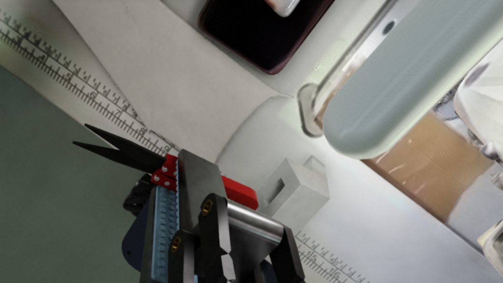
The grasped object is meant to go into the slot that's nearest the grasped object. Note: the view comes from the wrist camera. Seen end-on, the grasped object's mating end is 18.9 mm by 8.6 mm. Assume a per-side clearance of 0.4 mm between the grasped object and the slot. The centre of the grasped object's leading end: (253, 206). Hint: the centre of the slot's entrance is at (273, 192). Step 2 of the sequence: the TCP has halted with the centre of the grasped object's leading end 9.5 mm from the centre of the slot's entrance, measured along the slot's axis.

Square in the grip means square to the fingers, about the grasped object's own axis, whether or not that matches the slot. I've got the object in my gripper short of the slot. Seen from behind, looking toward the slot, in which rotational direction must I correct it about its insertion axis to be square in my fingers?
Counter-clockwise
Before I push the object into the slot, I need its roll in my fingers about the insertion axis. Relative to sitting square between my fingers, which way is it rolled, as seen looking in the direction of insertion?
Clockwise
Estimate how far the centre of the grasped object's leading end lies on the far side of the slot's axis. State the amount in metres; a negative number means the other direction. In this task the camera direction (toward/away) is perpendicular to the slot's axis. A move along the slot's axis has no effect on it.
0.0002
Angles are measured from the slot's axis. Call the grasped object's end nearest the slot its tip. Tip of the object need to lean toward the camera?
Yes
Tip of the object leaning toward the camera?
No
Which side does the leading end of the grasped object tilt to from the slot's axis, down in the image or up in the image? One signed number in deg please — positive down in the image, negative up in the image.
-1
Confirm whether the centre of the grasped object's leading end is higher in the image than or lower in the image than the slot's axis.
Lower
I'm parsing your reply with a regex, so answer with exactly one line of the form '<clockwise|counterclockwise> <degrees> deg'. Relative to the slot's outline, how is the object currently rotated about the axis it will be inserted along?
clockwise 12 deg
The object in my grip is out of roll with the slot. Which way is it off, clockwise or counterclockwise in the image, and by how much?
Clockwise, by 12°.
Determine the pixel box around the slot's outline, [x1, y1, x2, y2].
[262, 177, 285, 207]
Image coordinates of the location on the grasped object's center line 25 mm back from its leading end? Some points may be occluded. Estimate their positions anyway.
(222, 193)
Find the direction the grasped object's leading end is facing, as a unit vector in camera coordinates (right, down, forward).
[0.77, 0.40, 0.50]
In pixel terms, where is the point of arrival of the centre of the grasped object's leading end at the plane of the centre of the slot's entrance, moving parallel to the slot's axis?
(265, 211)
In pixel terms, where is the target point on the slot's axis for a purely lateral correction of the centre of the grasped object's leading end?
(262, 187)
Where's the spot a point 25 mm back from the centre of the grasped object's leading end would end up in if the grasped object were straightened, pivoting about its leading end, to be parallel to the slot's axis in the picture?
(221, 192)
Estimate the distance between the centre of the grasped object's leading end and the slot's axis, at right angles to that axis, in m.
0.0132
